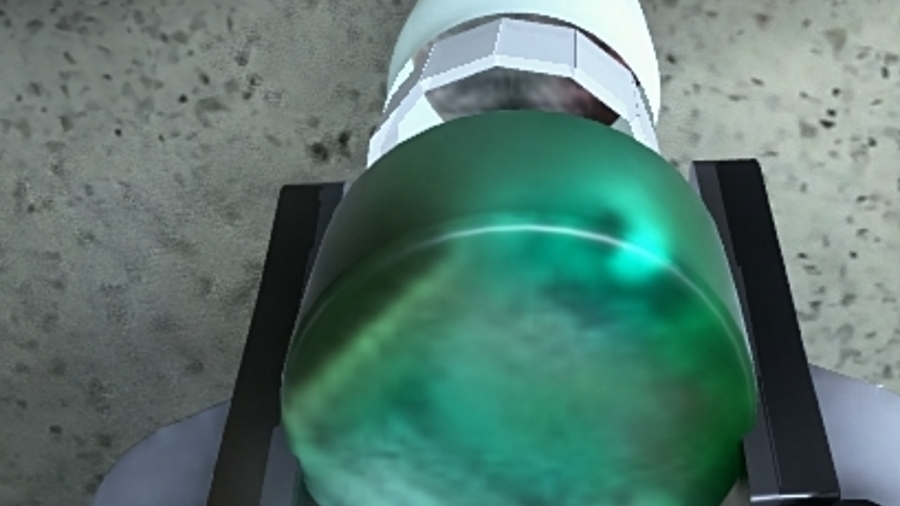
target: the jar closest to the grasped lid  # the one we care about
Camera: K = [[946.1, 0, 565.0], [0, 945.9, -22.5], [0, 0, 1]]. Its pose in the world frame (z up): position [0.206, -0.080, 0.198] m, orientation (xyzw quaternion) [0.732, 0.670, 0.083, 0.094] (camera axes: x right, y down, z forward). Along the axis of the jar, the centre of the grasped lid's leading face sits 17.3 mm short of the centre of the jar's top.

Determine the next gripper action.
Tilt the grasped lid's tail end 2° left and 6° towards the camera, pivoting on its leading end. Move the grasped lid 0.22 cm left and 0.09 cm towards the camera. Then push it straight on.
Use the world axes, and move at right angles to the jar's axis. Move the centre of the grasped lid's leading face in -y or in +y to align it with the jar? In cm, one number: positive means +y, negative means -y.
-0.20
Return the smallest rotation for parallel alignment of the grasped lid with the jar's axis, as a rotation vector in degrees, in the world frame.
[1, -6, 0]
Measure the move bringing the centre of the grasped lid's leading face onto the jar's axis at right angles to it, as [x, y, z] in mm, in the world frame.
[-1.3, -2.0, 0.0]
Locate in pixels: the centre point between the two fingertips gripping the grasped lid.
[528, 215]
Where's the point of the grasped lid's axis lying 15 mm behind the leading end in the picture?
[521, 405]
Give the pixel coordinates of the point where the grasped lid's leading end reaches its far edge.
[506, 446]
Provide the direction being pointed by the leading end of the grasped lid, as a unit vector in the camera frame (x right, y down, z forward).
[-0.02, -0.36, 0.93]
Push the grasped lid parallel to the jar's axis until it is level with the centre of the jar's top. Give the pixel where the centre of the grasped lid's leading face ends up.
[531, 207]
